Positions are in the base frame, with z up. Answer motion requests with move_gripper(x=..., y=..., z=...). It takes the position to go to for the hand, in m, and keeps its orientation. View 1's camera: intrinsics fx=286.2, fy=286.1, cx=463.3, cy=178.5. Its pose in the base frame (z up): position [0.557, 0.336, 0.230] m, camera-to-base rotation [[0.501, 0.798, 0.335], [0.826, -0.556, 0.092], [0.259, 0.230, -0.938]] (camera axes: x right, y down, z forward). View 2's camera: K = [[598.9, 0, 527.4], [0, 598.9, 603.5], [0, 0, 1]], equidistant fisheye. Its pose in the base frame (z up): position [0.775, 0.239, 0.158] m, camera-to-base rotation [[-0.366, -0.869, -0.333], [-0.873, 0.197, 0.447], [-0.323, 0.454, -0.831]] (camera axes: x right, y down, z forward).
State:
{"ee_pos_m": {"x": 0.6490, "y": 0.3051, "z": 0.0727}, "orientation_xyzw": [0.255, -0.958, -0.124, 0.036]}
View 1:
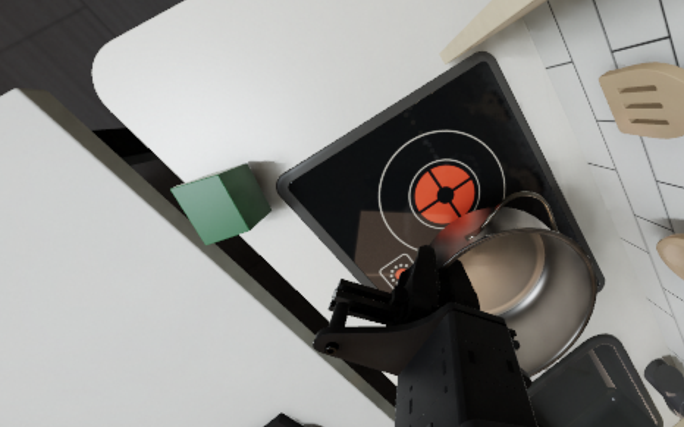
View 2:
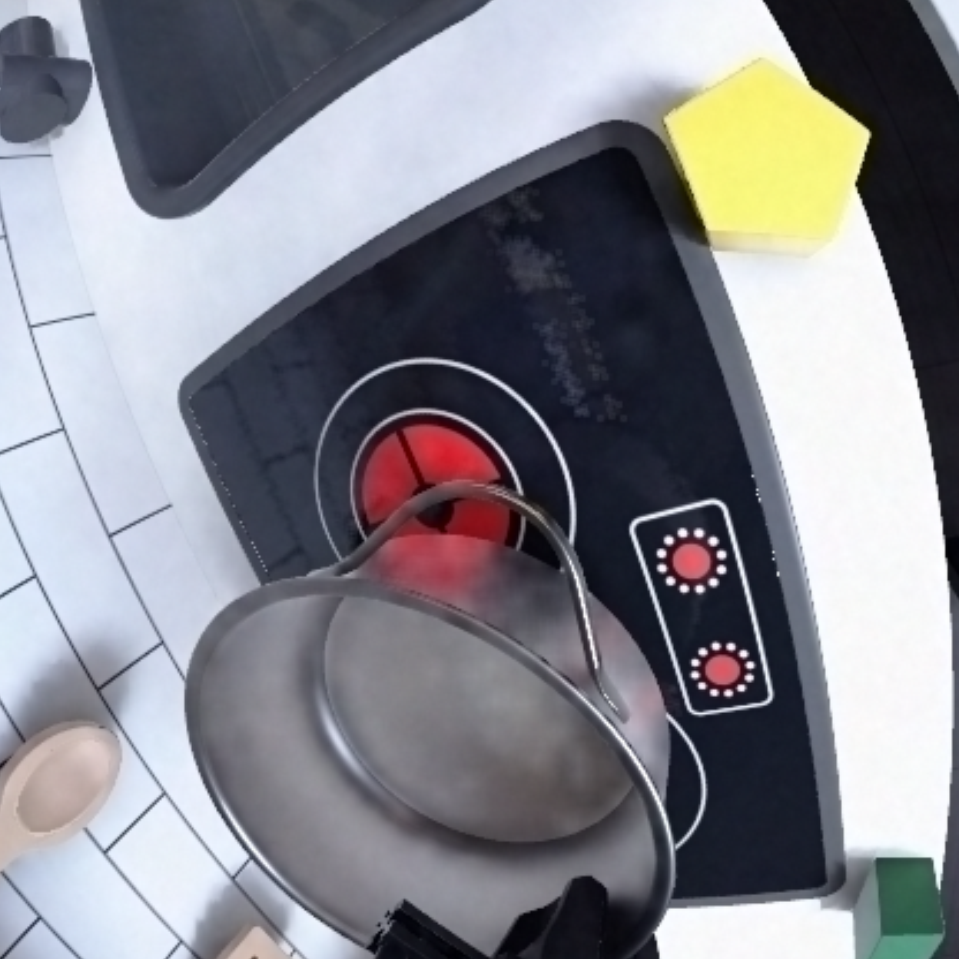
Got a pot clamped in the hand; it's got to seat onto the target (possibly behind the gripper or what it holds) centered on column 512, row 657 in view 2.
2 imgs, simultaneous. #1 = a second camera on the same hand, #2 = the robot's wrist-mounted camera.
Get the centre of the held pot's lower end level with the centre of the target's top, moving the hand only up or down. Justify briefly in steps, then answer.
Now at {"x": 0.6490, "y": 0.3051, "z": 0.0727}
Move by {"x": 0.0000, "y": 0.0000, "z": -0.0337}
x: 0.6490 + 0.0000 = 0.6490
y: 0.3051 + 0.0000 = 0.3051
z: 0.0727 - 0.0337 = 0.0390
Answer: move_gripper(x=0.6490, y=0.3051, z=0.0390)
